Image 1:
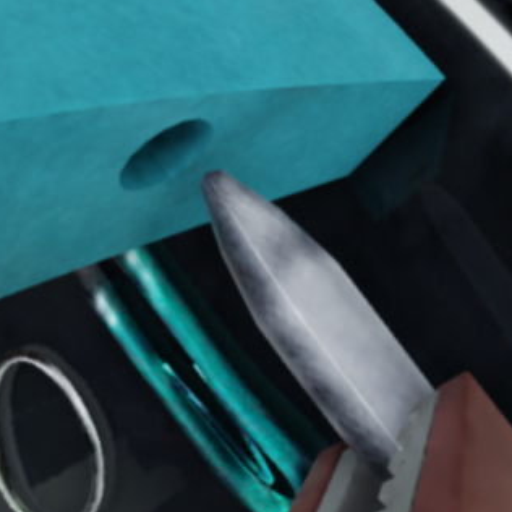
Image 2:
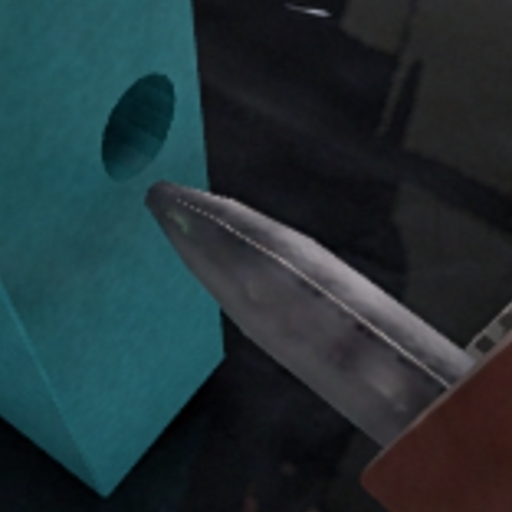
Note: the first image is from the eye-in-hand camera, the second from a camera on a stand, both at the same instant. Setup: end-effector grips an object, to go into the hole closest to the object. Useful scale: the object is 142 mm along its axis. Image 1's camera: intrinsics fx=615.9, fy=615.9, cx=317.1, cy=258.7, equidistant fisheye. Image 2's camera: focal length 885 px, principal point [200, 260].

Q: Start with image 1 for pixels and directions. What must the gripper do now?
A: Tilt the object's rear end 7 degrees closer to the camera, pivoting on its leading end. Shift the object 2.2 mm left and 5.6 mm closer to the camera. Then slide it straight in.

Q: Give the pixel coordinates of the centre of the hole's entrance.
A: [167, 155]

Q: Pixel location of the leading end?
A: [205, 171]

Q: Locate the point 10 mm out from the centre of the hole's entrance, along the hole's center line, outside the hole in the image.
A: [225, 234]

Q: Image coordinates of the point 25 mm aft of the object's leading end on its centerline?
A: [348, 358]

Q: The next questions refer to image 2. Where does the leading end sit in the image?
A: [147, 187]

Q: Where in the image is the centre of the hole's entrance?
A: [139, 128]

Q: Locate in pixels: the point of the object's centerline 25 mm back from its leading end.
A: [353, 351]

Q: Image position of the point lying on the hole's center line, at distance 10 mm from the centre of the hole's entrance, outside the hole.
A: [226, 178]

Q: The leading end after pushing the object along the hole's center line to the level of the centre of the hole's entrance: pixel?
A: [134, 179]

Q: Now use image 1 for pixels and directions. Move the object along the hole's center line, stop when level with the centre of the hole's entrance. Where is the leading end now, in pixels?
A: [196, 159]

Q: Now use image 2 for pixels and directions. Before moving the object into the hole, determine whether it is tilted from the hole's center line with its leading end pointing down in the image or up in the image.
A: up

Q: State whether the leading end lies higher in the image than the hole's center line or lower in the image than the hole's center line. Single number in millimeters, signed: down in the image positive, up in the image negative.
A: 4.4

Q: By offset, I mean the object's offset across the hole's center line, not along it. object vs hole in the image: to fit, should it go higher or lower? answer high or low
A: high
